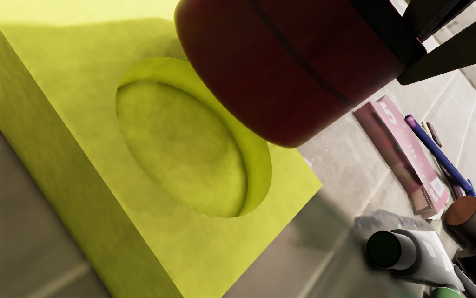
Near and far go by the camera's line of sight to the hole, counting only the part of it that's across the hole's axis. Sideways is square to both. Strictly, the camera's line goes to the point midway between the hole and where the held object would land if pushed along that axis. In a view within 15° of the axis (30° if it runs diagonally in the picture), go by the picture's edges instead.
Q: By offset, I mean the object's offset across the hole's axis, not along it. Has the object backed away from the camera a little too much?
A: Yes

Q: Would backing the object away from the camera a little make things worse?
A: Yes

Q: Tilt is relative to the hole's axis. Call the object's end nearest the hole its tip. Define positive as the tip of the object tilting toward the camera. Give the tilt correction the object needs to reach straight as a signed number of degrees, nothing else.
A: -9

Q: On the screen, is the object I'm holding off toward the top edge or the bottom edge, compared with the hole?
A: top

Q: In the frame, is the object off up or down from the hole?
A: up
